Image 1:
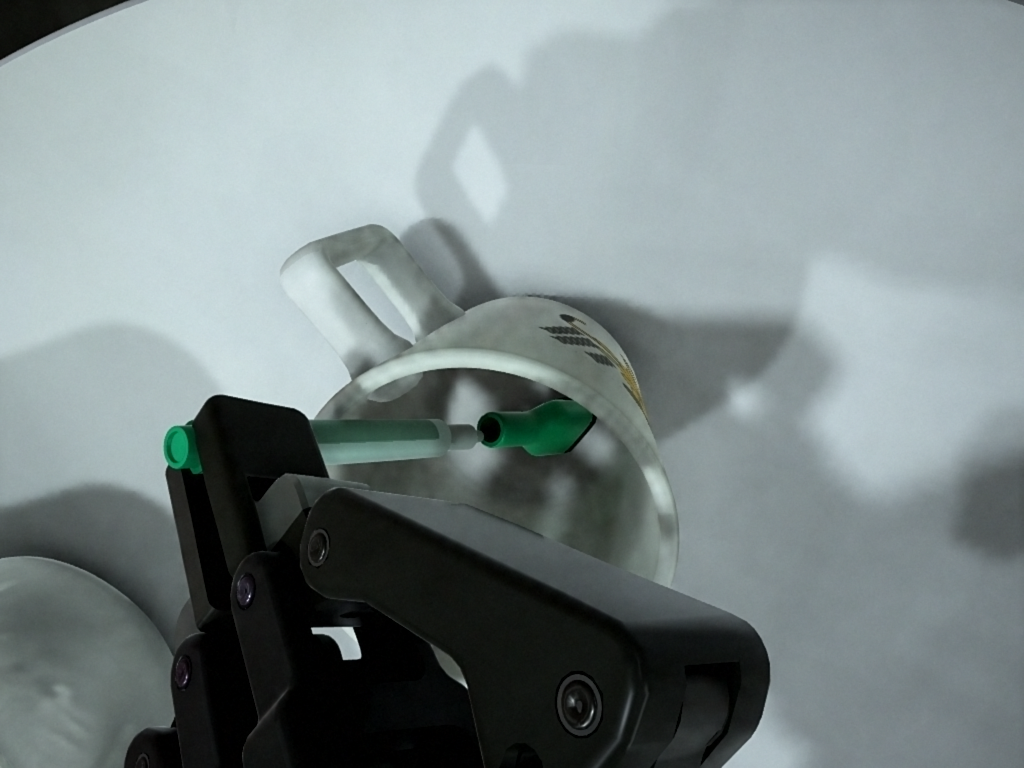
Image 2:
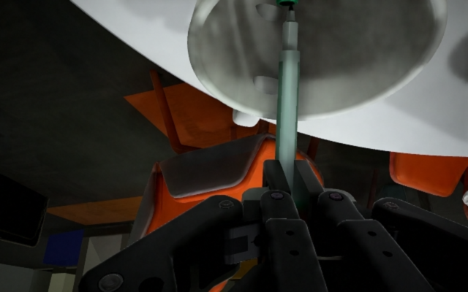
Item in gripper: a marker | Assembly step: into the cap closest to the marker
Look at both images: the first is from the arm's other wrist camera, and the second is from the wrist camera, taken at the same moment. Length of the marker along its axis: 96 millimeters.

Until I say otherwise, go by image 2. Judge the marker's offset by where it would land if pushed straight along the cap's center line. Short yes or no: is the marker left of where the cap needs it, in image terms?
No
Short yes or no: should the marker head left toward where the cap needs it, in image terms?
Yes
